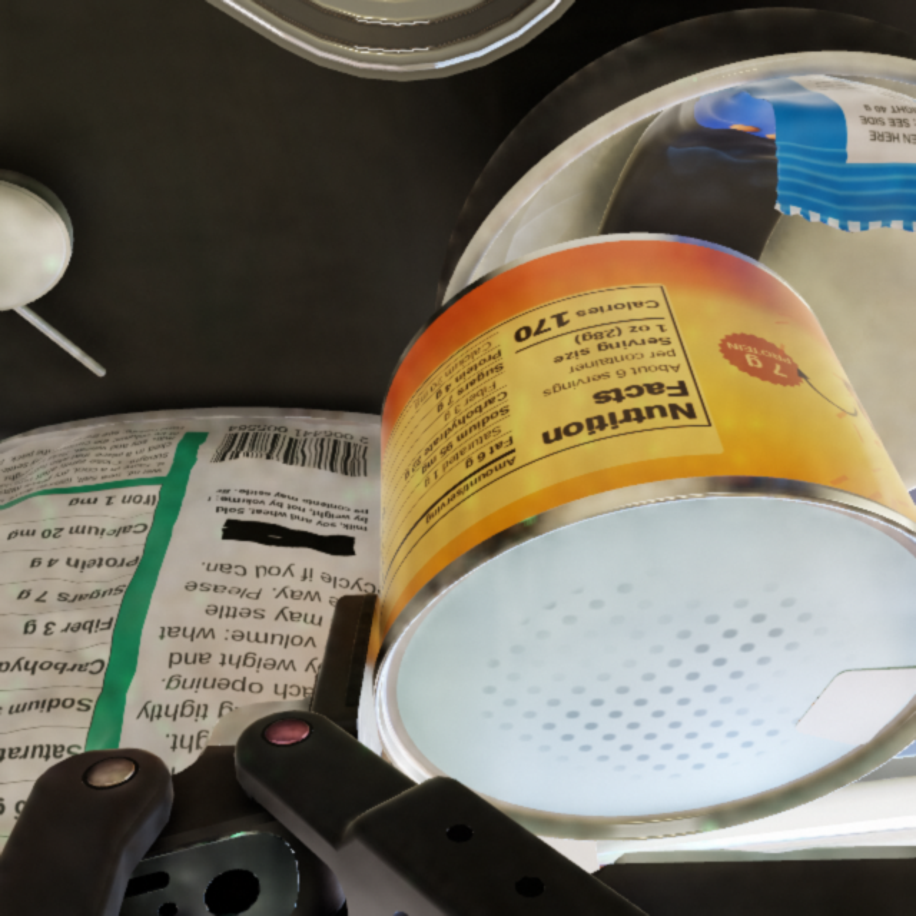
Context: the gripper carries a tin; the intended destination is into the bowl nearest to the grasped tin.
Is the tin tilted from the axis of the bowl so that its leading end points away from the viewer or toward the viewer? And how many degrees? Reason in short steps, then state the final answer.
Leading end at (605, 429)
50 mm back along its center line: (656, 649)
If it were straight, that would be at (651, 658)
The difference has a component of 8.0 px toward the viewer
At about 3.6 px/mm, that's 8.0 / 3.6 = 2.2 mm
Its tail end leans asin(2.2 / 50) = 3° that way, so its leading end points away from the viewer
Answer: 3° away
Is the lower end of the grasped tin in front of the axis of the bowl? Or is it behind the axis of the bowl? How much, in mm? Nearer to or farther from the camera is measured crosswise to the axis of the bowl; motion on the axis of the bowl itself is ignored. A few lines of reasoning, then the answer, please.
Leading end at (605, 429), bowl at (746, 362)
Gap along the axis ≈ 6.7 mm
Pushed straight in, it lands at (600, 405)
Its miss has a component of 1.0 px away from the viewer
Scale that way ≈ 3.8 px/mm
Offset = 1.0 / 3.8 = 0.3 mm
Answer: 0.3 mm behind
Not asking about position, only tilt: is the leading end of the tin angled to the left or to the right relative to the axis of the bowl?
Left
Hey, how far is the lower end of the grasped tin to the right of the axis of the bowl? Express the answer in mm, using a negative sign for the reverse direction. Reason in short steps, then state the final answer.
Leading end at (605, 429), bowl at (746, 362)
Gap along the axis ≈ 6.7 mm
Pushed straight in, it lands at (600, 405)
Its miss has a component of 152.5 px to the left
Scale that way ≈ 5.43 px/mm
Offset = 152.5 / 5.43 = 28.1 mm
Answer: -28.1
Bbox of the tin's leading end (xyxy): [380, 231, 833, 574]
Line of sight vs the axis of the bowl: 44°
